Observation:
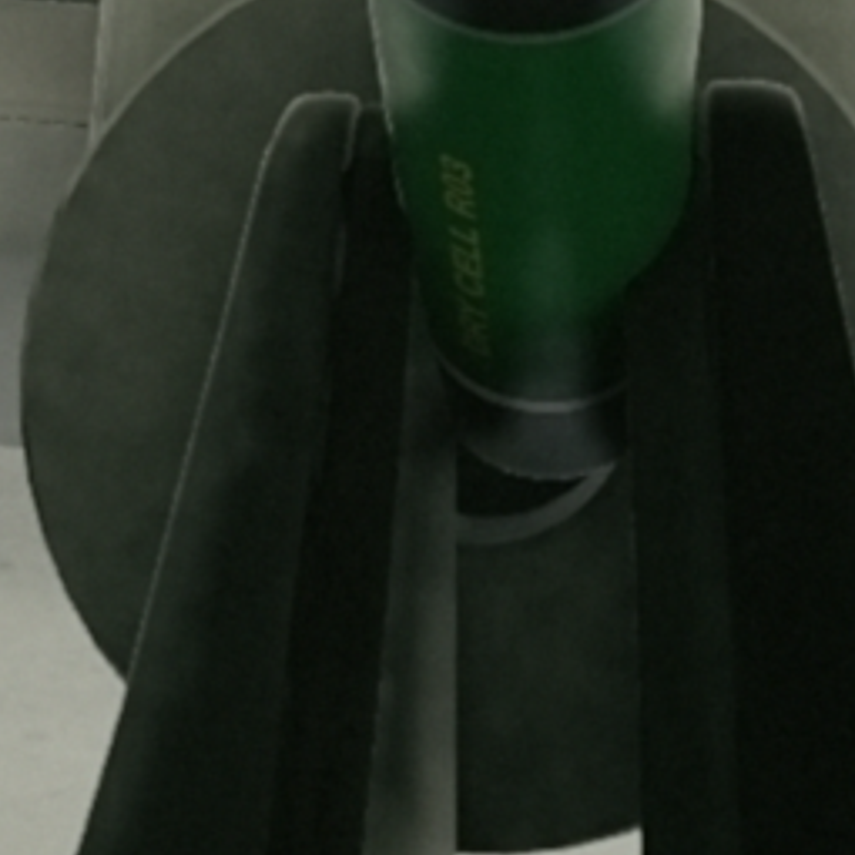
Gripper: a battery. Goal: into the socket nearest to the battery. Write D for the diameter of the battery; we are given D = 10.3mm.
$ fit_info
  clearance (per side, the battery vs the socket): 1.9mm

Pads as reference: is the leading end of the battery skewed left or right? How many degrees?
Left, 1 degree
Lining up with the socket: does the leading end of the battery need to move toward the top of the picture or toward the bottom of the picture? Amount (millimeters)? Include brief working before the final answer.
Leading end at (554, 378), socket at (481, 395)
Gap along the axis ≈ 16.4 mm
Pushed straight in, it lands at (557, 356)
Its miss has a component of 38.9 px toward the top of the picture
Scale that way ≈ 21.27 px/mm
Offset = 38.9 / 21.27 = 1.8 mm
So: Down, 1.8 mm
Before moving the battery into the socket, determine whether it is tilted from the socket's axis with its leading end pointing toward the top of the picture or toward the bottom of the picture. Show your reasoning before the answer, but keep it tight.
Leading end at (554, 378)
30 mm back along its center line: (536, 33)
If it were straight, that would be at (543, 439)
The difference has a component of 405.2 px toward the top of the picture
At about 31.96 px/mm, that's 405.2 / 31.96 = 12.7 mm
Its tail end leans asin(12.7 / 30) = 25° that way, so its leading end points toward the bottom of the picture
So: Down
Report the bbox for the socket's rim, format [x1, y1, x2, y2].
[333, 245, 632, 544]
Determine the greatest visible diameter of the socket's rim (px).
299 px
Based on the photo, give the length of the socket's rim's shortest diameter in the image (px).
296 px
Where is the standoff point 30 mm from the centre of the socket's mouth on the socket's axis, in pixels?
(452, 451)
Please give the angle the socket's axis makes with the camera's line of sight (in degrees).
4 degrees
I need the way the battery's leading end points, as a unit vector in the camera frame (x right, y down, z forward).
[0.03, 0.40, 0.92]
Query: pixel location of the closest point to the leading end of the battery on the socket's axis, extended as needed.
(467, 422)
